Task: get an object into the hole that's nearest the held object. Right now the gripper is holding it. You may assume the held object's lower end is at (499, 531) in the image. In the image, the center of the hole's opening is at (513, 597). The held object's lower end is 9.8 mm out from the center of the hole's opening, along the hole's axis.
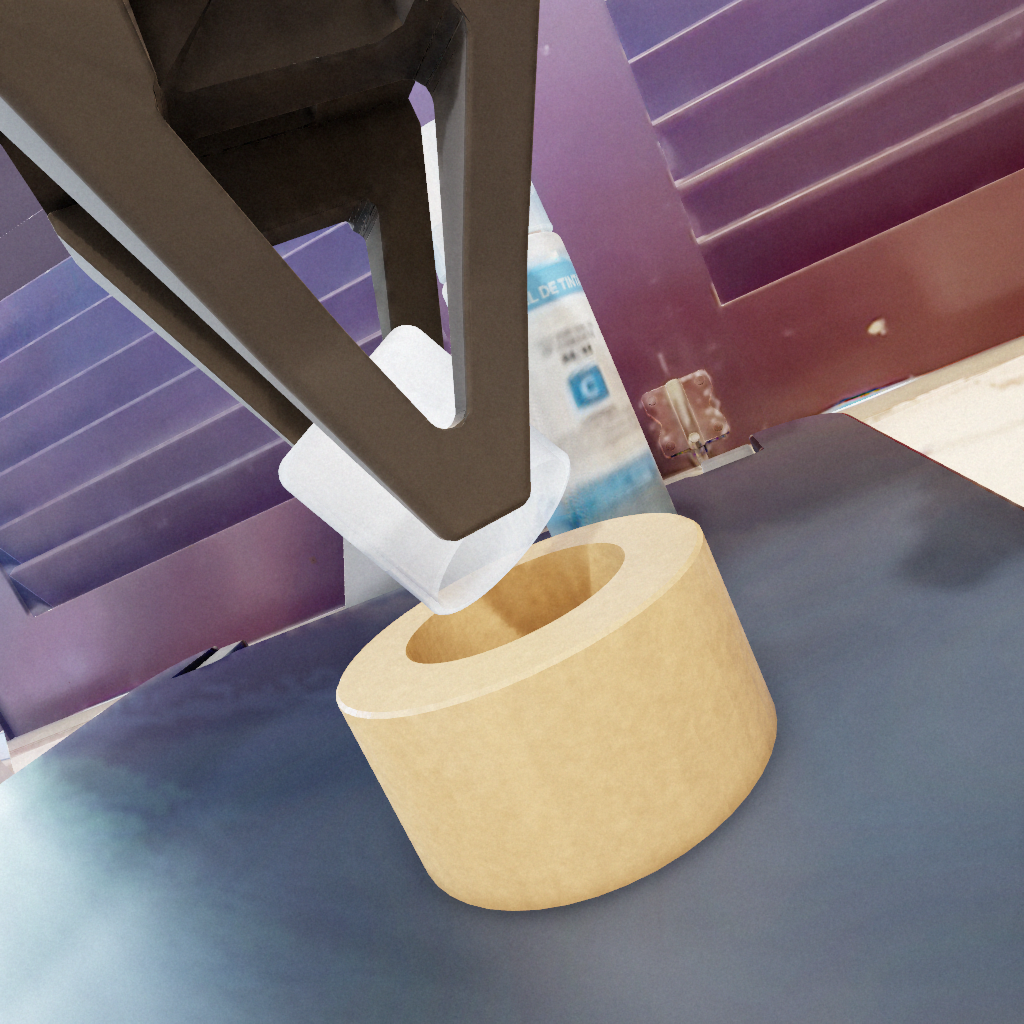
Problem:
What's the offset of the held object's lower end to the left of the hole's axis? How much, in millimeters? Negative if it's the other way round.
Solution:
-2.5

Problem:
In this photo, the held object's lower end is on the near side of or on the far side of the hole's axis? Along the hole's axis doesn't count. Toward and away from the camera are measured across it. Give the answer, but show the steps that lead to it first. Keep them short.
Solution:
Leading end at (499, 531), hole at (513, 597)
Gap along the axis ≈ 9.8 mm
Pushed straight in, it lands at (522, 581)
Its miss has a component of 10.8 px to the far side
Scale that way ≈ 1.56 px/mm
Offset = 10.8 / 1.56 = 6.9 mm
Answer: Far side

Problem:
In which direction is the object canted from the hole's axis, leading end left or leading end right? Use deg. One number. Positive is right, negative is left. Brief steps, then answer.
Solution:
Leading end at (499, 531)
10 mm back along its center line: (455, 495)
If it were straight, that would be at (475, 479)
The difference has a component of 24.0 px left
At about 5.87 px/mm, that's 24.0 / 5.87 = 4.1 mm
Its upper end leans asin(4.1 / 10) = 24° that way, so its leading end points right
Answer: 24

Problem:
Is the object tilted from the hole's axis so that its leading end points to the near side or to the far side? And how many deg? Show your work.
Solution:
If it were straight, the object would be seen about 80° from end-on
It's seen about 73° from end-on
Its upper end leans 80 - 73 = 7° to the near side, so its leading end points to the far side
Answer: 7° to the far side

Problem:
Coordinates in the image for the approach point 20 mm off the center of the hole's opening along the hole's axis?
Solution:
(462, 489)

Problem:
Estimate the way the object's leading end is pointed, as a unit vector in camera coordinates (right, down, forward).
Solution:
[0.73, 0.62, 0.28]
